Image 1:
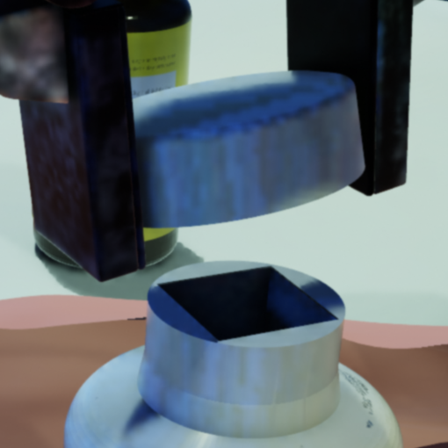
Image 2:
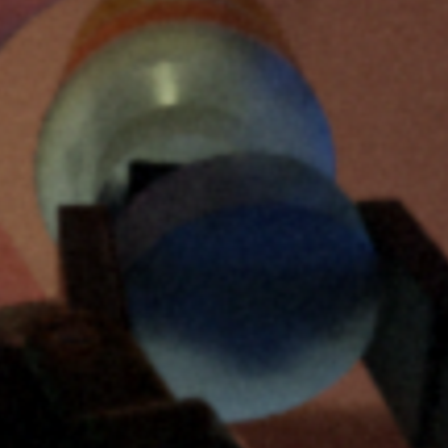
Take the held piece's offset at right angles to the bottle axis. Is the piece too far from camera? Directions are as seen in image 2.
No
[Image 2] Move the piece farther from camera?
Yes
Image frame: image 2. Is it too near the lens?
Yes
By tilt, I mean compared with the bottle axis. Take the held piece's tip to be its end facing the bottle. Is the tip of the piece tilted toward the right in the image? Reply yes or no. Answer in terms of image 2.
no
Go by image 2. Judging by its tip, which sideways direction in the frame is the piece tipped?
Left
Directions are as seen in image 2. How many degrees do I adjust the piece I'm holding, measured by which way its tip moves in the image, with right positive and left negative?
5°
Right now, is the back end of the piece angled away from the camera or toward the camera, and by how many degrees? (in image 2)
Away from the camera, 14 degrees
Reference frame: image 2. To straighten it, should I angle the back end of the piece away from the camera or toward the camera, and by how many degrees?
Toward the camera, 14 degrees
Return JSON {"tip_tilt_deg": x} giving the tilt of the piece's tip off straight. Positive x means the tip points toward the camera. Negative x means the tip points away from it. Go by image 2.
{"tip_tilt_deg": 14}
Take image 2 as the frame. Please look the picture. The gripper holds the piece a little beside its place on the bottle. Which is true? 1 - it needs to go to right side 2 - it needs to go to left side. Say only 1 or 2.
2
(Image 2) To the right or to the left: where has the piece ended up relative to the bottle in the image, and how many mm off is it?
To the right, 6 mm
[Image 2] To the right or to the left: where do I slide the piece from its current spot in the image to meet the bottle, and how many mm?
To the left, 6 mm
